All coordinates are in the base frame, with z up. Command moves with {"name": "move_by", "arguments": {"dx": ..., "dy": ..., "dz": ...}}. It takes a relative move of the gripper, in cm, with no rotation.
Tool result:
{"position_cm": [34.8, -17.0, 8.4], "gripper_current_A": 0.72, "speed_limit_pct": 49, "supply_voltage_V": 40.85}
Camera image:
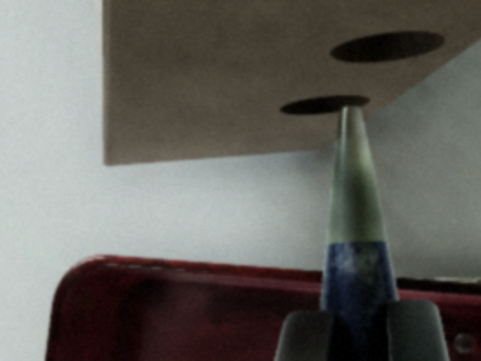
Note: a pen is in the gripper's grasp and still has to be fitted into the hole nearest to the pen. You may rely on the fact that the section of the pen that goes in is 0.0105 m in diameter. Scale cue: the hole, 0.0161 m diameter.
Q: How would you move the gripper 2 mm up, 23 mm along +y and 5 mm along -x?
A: {"name": "move_by", "arguments": {"dx": -0.5, "dy": 2.3, "dz": 0.2}}
